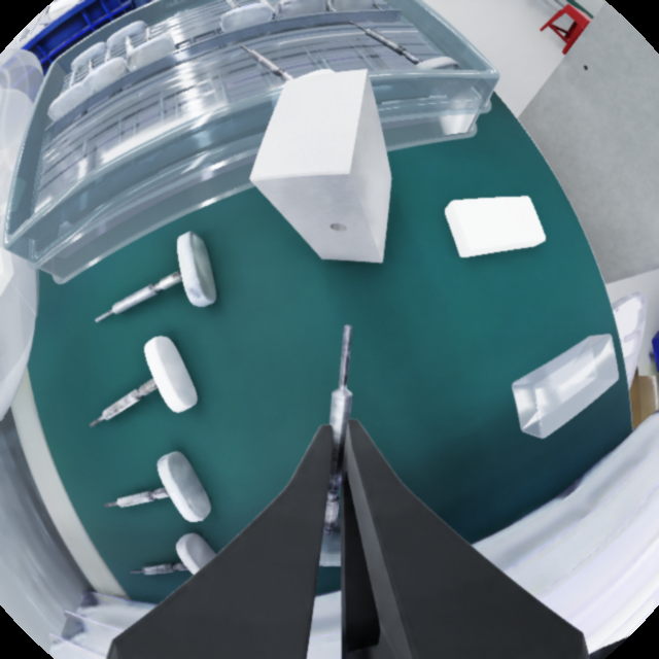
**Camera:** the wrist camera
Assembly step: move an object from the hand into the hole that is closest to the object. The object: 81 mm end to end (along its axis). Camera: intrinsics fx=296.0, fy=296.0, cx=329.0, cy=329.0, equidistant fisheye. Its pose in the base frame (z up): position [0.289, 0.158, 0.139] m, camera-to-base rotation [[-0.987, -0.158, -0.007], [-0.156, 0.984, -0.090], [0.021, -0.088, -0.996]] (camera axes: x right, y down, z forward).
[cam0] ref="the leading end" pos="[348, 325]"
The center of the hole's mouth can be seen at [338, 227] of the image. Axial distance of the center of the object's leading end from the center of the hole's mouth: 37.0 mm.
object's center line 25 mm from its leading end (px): [340, 412]
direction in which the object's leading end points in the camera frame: [0.08, -0.99, -0.09]
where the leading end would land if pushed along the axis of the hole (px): [365, 204]
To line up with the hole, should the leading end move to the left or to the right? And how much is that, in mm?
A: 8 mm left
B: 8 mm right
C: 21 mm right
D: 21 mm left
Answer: A
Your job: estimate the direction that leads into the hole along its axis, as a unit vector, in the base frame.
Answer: [0.00, -1.00, 0.00]
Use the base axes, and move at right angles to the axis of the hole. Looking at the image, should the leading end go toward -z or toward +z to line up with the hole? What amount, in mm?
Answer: 20 mm -z
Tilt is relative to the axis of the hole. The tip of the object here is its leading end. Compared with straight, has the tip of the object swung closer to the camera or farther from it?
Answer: closer
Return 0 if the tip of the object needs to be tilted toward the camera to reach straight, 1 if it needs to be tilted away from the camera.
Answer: 1
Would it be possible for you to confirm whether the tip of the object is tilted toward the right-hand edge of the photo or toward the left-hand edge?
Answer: It is tilted toward the left-hand edge.
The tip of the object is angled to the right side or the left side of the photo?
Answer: It is angled to the left side.
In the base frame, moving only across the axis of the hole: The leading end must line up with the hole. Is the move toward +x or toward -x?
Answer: +x
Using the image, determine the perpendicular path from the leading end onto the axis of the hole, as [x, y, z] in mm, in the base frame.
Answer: [7.2, 0.0, -20.1]
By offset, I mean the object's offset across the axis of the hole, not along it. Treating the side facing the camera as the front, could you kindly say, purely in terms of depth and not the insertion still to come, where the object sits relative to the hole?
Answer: In front of it
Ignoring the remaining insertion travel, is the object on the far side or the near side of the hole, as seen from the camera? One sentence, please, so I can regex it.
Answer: It is on the near side.
